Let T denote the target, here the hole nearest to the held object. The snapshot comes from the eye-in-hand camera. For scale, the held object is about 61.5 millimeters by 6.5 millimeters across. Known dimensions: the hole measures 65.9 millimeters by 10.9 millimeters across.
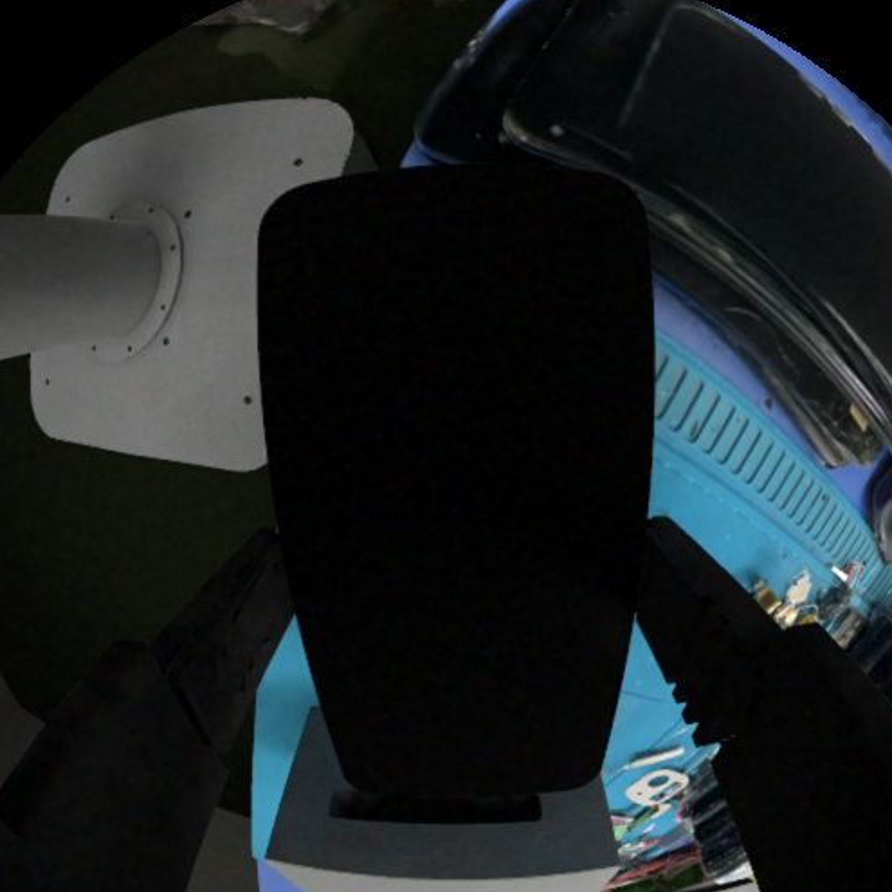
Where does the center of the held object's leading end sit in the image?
(473, 789)

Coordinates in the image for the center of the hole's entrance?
(433, 808)

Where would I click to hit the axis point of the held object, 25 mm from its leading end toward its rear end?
(469, 719)

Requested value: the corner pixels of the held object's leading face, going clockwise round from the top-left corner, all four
(366, 778), (580, 773), (584, 791), (362, 797)

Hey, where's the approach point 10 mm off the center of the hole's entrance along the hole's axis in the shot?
(429, 794)

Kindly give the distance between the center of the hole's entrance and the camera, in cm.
13.5 cm

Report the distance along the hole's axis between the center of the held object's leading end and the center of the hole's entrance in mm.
26.1 mm

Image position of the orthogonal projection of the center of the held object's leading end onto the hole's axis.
(423, 766)

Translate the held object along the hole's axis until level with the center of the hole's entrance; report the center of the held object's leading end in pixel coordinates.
(475, 828)

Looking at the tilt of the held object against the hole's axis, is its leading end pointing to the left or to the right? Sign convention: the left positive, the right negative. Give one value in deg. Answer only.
+1.3

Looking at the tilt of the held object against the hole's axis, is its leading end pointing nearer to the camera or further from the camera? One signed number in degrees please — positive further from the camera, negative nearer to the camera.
-8.6

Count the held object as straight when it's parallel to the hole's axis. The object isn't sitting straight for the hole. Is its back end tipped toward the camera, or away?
Away

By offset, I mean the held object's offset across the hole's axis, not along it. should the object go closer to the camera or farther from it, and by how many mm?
farther from the camera, 8.8 mm
